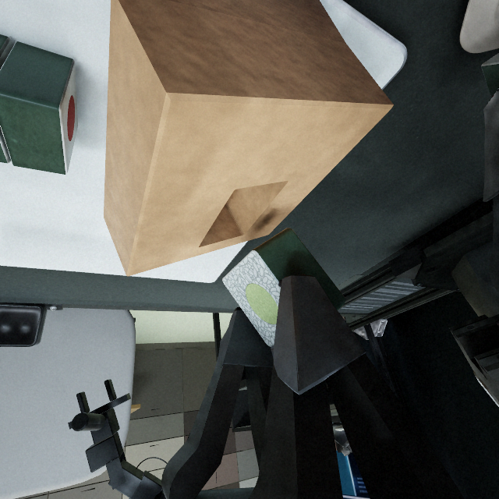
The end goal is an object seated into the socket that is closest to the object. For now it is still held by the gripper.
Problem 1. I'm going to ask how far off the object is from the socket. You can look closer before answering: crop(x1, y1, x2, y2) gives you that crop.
crop(180, 180, 350, 350)
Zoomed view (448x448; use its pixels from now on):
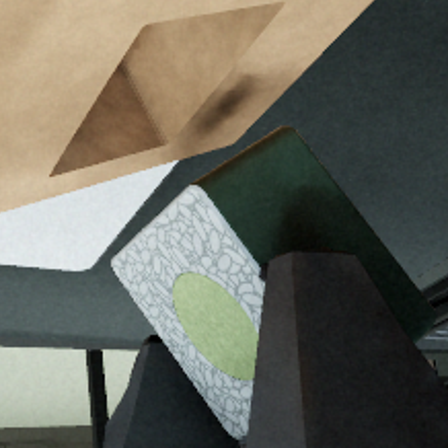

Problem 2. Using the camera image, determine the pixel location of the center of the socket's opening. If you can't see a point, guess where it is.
[158, 96]

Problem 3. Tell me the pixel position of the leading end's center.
[191, 195]

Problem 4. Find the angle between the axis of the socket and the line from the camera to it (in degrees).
69.2 degrees

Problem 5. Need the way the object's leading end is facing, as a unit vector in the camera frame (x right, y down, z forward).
[-0.58, -0.81, 0.10]

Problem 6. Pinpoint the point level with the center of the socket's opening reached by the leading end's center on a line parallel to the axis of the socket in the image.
[155, 126]

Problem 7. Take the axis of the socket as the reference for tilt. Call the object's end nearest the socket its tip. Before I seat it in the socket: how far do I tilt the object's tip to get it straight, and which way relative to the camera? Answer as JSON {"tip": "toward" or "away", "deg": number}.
{"tip": "away", "deg": 8.7}

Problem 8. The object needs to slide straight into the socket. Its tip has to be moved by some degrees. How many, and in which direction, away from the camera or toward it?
8.7 degrees, away from the camera.

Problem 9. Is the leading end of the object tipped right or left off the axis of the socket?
Left

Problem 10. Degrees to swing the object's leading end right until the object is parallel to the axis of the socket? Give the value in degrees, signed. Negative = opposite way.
8.2

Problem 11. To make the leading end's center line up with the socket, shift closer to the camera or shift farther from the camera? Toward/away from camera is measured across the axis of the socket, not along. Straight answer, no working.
Closer

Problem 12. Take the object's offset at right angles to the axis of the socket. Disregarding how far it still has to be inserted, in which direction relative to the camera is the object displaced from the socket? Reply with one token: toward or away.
away

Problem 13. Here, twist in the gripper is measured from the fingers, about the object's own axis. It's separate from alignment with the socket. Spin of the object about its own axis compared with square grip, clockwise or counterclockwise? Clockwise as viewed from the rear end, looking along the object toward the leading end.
Counterclockwise

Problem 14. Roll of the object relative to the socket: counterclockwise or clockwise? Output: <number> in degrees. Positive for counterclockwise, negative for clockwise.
3.7

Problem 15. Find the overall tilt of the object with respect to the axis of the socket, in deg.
12.0 degrees
